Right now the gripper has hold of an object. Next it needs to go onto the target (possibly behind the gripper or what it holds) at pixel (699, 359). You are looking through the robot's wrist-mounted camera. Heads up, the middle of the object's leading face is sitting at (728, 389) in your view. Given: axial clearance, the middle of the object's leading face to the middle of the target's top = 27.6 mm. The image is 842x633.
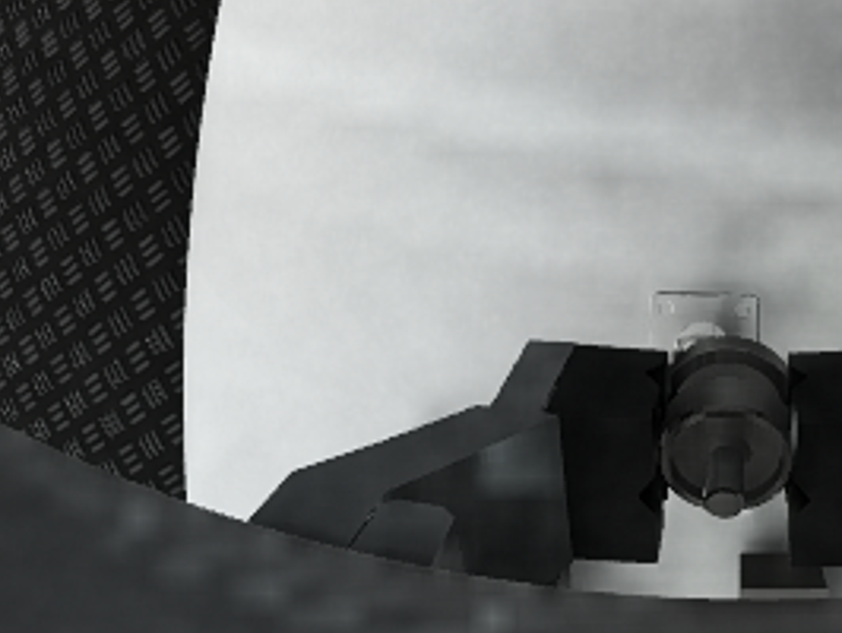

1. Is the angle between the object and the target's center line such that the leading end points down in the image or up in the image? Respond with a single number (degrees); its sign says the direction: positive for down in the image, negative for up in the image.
-20
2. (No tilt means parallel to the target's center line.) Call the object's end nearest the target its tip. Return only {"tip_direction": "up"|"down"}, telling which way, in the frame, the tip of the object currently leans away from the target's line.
{"tip_direction": "up"}
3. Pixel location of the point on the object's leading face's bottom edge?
(729, 441)
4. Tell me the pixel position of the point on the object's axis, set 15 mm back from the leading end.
(725, 462)
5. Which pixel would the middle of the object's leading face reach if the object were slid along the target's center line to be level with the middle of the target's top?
(730, 357)
